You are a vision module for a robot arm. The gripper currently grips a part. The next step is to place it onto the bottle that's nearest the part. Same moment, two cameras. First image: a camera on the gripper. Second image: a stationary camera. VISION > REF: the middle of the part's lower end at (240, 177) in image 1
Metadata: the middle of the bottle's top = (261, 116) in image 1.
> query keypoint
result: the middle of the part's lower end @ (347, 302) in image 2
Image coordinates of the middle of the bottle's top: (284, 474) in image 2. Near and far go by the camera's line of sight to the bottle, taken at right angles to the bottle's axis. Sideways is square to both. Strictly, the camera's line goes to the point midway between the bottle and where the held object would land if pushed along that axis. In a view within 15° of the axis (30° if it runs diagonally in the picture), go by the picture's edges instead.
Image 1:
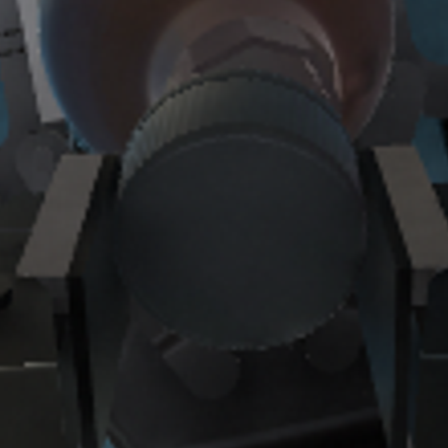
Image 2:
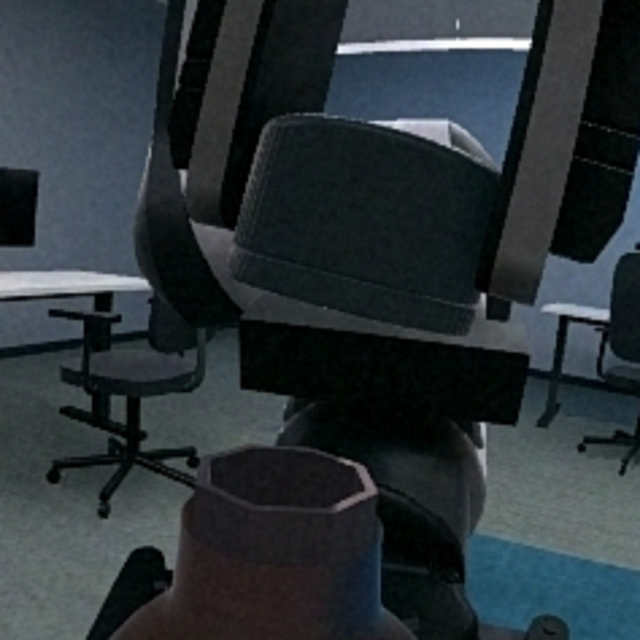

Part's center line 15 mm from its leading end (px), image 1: (240, 231)
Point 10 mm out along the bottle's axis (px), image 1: (272, 139)
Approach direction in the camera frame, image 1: [-0.14, -0.26, 0.95]
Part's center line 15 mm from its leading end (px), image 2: (379, 180)
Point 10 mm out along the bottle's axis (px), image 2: (289, 400)
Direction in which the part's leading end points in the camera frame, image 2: [-0.24, 0.95, 0.18]
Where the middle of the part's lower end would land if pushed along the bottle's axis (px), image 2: (330, 484)
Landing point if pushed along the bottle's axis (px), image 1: (217, 119)
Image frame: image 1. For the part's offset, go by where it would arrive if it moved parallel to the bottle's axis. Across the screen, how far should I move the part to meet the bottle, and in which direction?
5.9 mm to the right
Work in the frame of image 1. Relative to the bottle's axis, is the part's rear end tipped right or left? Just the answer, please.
Left
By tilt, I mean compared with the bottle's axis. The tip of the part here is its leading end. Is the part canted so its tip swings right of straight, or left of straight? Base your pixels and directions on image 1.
Right
